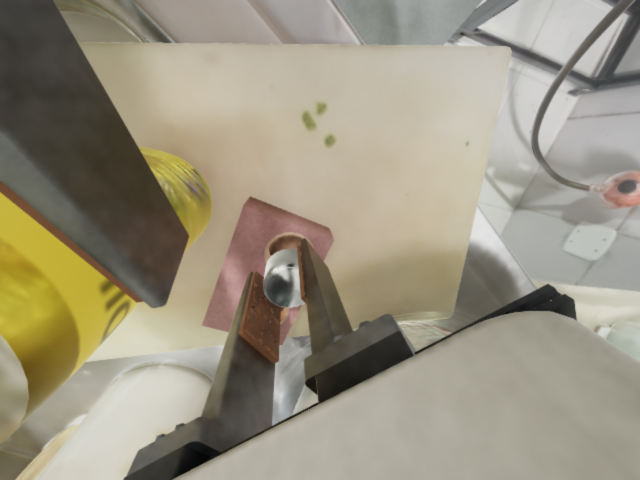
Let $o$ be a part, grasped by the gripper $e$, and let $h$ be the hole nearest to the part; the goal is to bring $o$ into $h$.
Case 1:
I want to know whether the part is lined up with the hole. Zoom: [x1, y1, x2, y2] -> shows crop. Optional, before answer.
[240, 190, 350, 300]
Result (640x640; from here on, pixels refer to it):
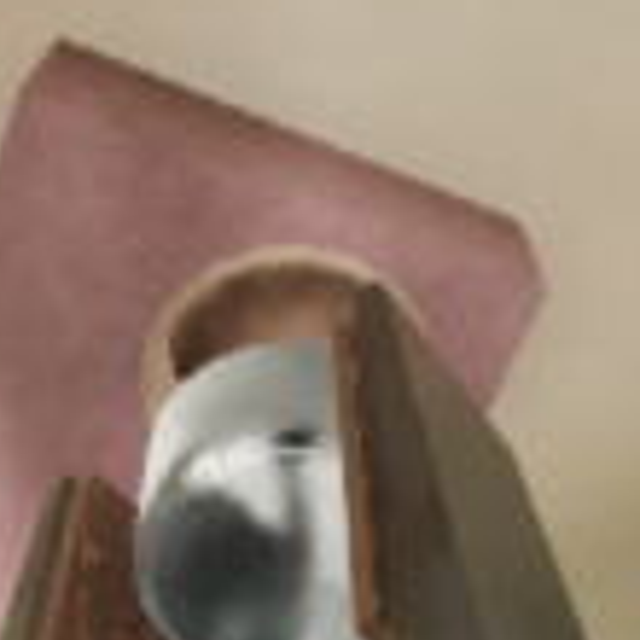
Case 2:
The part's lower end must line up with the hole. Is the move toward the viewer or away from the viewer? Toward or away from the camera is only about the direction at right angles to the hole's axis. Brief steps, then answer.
Leading end at (288, 463), hole at (291, 382)
Gap along the axis ≈ 15.7 mm
Pushed straight in, it lands at (289, 399)
Its miss has a component of 16.9 px away from the viewer
Scale that way ≈ 7.56 px/mm
Offset = 16.9 / 7.56 = 2.2 mm
Answer: toward
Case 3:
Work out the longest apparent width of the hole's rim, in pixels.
261 px
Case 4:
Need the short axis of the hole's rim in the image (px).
233 px
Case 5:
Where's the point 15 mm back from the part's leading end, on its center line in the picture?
(290, 545)
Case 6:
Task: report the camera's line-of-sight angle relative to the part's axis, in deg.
33 deg
